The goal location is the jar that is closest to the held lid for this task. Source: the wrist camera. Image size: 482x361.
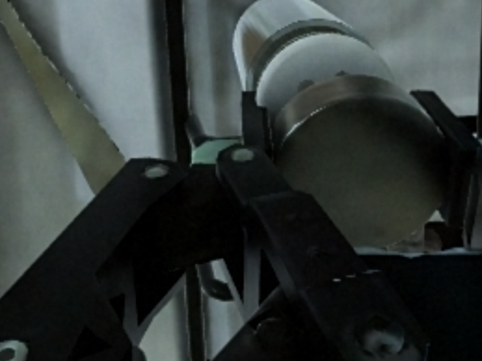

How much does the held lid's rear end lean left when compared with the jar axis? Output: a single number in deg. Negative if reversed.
+1
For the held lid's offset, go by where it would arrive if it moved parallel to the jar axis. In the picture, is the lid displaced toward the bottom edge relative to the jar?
Yes
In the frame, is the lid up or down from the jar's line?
It's down from the line in the frame.
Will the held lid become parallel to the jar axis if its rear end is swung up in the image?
Yes
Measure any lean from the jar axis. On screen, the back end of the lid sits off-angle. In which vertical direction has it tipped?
Down
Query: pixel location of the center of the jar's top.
[329, 108]
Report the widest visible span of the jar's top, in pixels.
145
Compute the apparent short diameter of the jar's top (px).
135
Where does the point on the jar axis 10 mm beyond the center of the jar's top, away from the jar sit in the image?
[337, 120]
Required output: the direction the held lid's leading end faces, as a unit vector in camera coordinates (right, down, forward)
[-0.01, -0.32, 0.95]
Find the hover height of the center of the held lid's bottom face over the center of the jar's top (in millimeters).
6.5
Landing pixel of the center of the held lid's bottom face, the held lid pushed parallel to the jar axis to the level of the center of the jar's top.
[342, 141]
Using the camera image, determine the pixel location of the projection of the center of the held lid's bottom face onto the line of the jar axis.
[334, 115]
